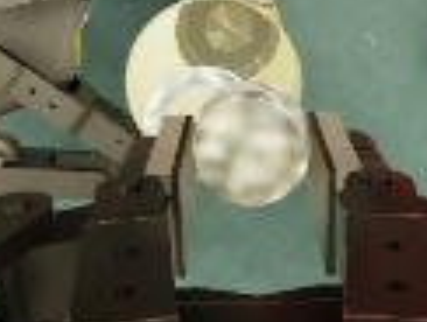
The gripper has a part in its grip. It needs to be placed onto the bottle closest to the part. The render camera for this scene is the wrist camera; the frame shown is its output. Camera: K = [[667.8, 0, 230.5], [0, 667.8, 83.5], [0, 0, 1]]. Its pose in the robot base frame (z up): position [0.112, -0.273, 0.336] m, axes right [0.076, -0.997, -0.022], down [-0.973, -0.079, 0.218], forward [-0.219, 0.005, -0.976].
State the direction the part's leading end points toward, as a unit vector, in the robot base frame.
[-0.03, 0.00, -1.00]
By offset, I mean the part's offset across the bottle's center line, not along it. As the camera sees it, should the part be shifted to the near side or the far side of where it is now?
the far side
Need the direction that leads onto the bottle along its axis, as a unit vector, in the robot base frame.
[0.00, 0.00, -1.00]
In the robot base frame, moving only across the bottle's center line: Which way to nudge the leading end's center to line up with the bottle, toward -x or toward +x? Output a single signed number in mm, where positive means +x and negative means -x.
-3
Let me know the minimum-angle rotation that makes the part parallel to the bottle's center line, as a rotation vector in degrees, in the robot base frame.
[0, -2, 0]
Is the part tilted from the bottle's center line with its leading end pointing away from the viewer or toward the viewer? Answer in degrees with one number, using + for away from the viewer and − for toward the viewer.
1.7
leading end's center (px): (250, 136)
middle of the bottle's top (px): (199, 135)
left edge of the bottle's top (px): (151, 130)
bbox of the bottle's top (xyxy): [152, 88, 247, 180]
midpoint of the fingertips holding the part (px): (251, 162)
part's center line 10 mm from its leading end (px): (251, 147)
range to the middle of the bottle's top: 17.4 cm
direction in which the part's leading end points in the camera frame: [0.02, -0.19, 0.98]
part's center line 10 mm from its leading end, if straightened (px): (251, 149)
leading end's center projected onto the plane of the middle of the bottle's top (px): (250, 126)
